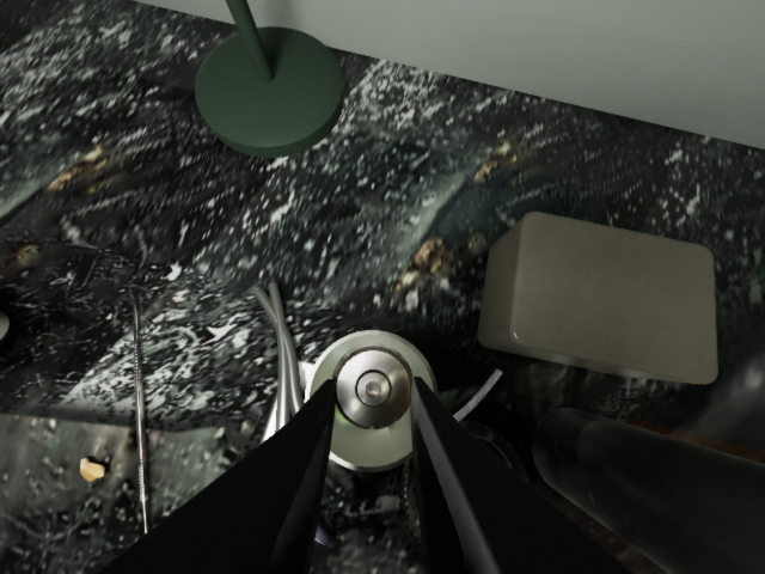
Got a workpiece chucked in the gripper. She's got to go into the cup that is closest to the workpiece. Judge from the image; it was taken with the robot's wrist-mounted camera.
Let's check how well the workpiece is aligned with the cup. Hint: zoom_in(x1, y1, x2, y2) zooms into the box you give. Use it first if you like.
zoom_in(220, 280, 490, 550)
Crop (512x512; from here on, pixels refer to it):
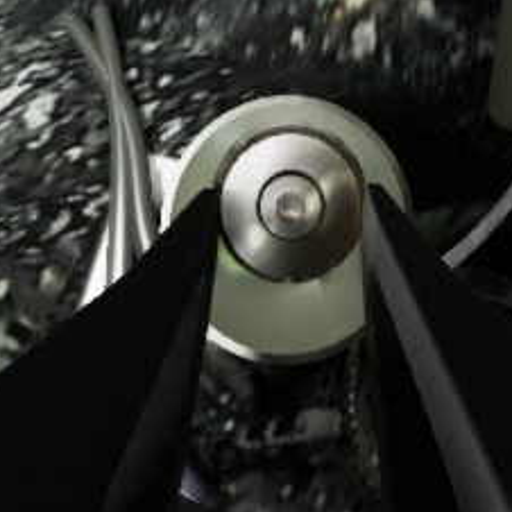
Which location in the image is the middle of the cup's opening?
[288, 223]
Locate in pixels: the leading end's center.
[291, 199]
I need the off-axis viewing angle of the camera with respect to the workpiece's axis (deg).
11 deg
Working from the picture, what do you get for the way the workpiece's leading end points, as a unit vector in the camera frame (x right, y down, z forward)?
[-0.02, 0.12, 0.99]
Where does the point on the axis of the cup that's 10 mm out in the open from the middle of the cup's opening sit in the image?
[287, 230]
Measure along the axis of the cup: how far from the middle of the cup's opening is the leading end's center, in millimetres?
Hard to tell from nearly end-on: probably 6 to 21 mm. A look from the side would help.
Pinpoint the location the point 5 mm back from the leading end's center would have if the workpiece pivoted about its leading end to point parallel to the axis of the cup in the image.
[291, 202]
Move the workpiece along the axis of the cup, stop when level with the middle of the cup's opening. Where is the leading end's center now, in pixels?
[291, 192]
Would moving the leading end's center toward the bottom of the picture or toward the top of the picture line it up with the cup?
down
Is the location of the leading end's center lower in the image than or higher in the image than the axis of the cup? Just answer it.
higher
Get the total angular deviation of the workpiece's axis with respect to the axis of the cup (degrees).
6 deg
